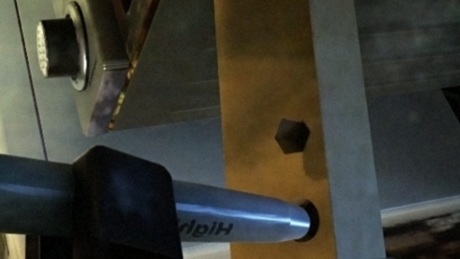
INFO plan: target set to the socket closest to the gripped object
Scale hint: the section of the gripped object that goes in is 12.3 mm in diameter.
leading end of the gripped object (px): (296, 222)
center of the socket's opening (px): (300, 219)
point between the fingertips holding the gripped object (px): (96, 182)
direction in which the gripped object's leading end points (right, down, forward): [0.72, 0.20, 0.67]
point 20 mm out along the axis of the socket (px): (261, 219)
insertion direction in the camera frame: [0.71, 0.14, 0.69]
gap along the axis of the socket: 12.6 mm
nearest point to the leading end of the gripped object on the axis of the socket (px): (276, 219)
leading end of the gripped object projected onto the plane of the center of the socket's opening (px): (320, 222)

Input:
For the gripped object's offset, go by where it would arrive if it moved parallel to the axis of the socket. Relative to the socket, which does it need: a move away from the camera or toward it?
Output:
away

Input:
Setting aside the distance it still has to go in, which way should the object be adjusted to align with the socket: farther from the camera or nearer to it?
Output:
Farther

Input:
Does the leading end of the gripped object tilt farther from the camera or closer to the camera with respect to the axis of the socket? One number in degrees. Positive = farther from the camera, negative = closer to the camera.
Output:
-1

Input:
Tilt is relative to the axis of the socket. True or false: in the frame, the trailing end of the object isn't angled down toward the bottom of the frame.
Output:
True

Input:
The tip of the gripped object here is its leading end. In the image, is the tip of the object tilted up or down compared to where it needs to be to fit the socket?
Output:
down
